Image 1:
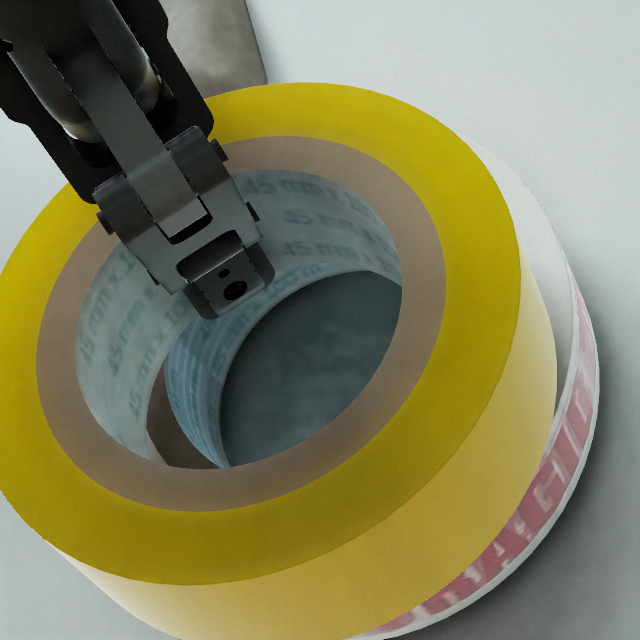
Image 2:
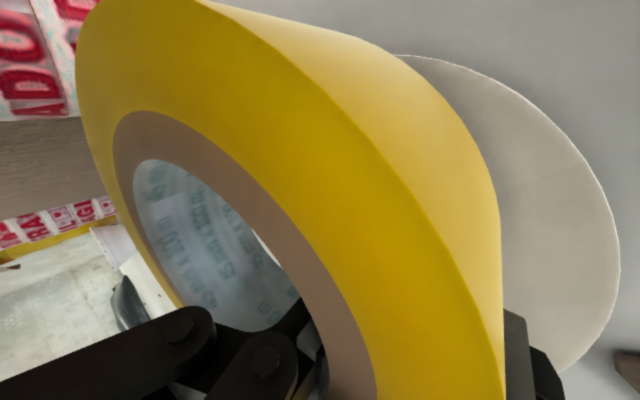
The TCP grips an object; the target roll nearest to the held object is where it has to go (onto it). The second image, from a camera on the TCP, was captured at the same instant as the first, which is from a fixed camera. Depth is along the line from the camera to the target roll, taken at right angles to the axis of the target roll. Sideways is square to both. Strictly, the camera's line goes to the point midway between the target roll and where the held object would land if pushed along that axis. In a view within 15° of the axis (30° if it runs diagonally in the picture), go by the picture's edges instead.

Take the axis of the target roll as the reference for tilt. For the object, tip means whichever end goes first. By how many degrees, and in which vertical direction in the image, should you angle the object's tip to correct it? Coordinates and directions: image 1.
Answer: 6° up
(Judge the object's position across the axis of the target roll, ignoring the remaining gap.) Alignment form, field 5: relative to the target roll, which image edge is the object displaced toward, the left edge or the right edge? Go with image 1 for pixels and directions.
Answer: Right edge
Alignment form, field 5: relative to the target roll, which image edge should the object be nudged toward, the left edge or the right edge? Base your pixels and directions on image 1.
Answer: Left edge
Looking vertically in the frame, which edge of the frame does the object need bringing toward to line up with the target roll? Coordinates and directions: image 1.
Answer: The top edge
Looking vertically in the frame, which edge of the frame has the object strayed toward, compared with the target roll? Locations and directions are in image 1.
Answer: The bottom edge
